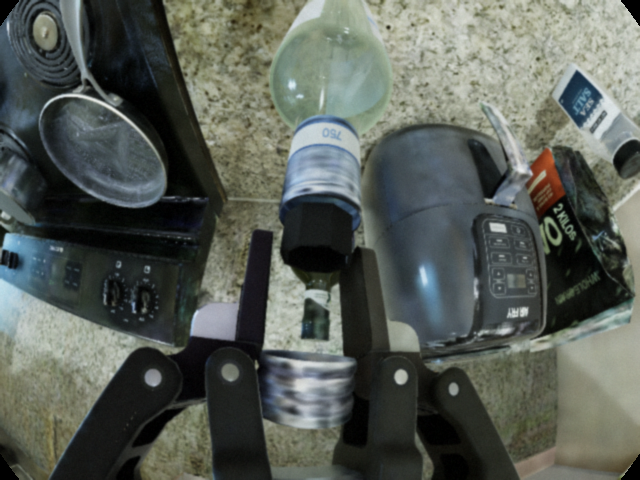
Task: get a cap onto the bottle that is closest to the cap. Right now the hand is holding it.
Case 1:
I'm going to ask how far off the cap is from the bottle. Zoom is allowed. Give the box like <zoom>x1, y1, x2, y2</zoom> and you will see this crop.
<zoom>160, 140, 470, 450</zoom>
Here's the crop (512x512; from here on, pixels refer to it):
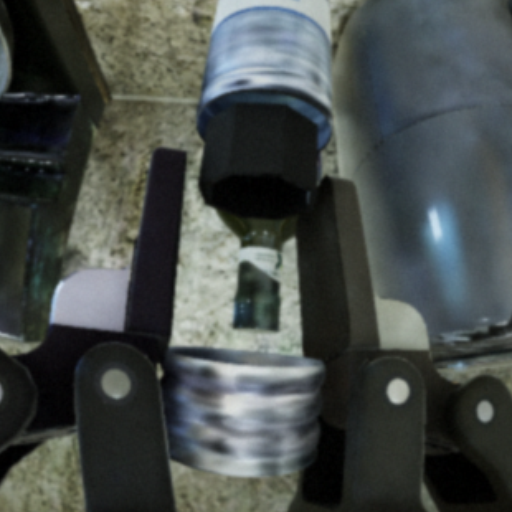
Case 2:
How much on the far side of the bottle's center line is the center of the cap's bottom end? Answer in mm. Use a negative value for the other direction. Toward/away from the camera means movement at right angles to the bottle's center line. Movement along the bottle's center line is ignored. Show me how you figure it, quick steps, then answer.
Leading end at (243, 356), bottle at (258, 198)
Gap along the axis ≈ 30.5 mm
Pushed straight on, it lands at (256, 202)
Its miss has a component of 3.8 px away from the camera
Scale that way ≈ 1.98 px/mm
Offset = 3.8 / 1.98 = 1.9 mm
So: 1.9
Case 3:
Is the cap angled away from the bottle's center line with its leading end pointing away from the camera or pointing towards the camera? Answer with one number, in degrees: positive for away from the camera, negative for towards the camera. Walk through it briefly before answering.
If it were straight, the cap would be seen about 87° from end-on
It's seen about 95° from end-on
Its back end leans 95 - 87 = 8° away from the camera, so its leading end points towards the camera
So: -8
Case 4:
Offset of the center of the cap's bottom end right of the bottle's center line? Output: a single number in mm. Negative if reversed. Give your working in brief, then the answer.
Leading end at (243, 356), bottle at (258, 198)
Gap along the axis ≈ 30.5 mm
Pushed straight on, it lands at (256, 202)
Its miss has a component of 1.6 px left
Scale that way ≈ 5.04 px/mm
Offset = 1.6 / 5.04 = 0.3 mm
So: -0.3
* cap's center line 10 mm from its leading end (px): (238, 409)
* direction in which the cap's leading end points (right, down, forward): [0.09, -0.94, 0.34]
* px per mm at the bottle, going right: 5.1
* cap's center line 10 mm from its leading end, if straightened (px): (239, 410)
